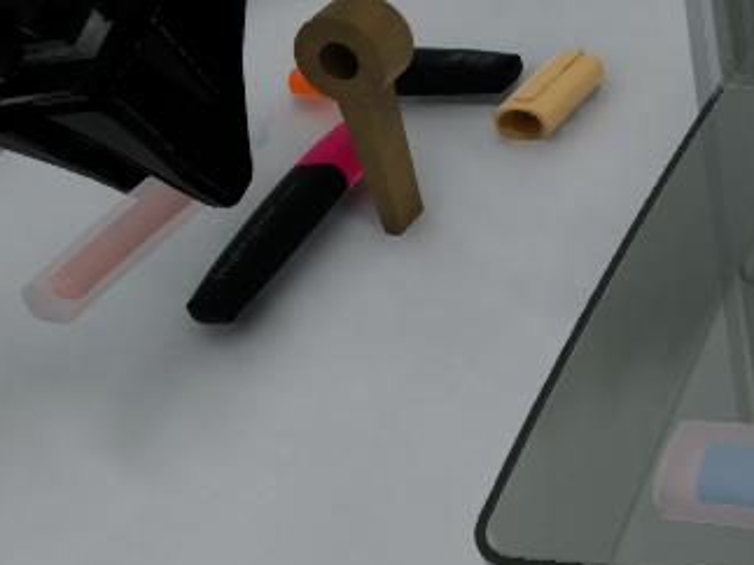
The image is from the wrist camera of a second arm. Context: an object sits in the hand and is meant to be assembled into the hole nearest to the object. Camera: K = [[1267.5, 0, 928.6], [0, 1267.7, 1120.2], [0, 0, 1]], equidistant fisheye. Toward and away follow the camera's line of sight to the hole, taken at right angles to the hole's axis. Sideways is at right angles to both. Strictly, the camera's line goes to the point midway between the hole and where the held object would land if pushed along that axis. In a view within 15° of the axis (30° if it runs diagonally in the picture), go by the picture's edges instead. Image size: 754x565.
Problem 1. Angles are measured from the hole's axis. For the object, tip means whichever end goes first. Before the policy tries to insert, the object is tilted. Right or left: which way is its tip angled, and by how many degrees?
Right, 7 degrees
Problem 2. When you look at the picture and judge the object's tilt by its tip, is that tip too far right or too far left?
The tip is too far right.
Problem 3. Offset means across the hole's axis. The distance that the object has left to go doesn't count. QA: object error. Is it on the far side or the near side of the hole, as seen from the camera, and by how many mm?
Near side, 2.5 mm
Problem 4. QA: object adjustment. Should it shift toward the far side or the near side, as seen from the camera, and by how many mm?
Far side, 2.5 mm
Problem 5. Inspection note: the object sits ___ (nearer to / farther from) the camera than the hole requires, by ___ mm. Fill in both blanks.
Nearer to, 2.5 mm
